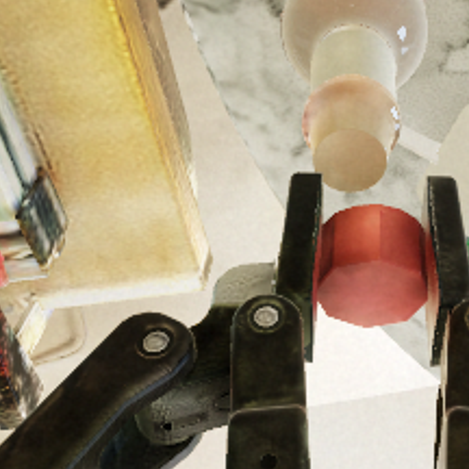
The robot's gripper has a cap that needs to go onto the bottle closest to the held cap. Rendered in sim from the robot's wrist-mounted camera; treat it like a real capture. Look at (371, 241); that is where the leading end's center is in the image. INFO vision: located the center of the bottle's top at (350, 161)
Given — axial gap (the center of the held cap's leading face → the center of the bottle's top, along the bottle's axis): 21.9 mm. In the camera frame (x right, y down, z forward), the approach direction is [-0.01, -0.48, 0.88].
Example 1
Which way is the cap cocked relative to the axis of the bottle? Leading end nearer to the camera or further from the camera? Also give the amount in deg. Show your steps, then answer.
If it were straight, the cap would be seen about 36° from end-on
It's seen about 51° from end-on
Its back end leans 51 - 36 = 15° further from the camera, so its leading end points nearer to the camera
Final answer: 15° nearer

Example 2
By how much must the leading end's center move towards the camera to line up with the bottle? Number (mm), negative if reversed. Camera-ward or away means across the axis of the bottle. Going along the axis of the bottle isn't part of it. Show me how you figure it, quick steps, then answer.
Leading end at (371, 241), bottle at (350, 161)
Gap along the axis ≈ 21.9 mm
Pushed straight on, it lands at (371, 188)
Its miss has a component of 26.6 px further from the camera
Scale that way ≈ 3.51 px/mm
Offset = 26.6 / 3.51 = 7.6 mm
Final answer: +7.6
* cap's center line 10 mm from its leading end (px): (371, 277)
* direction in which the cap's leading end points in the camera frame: [0.00, -0.68, 0.73]
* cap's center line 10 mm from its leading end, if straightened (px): (372, 269)
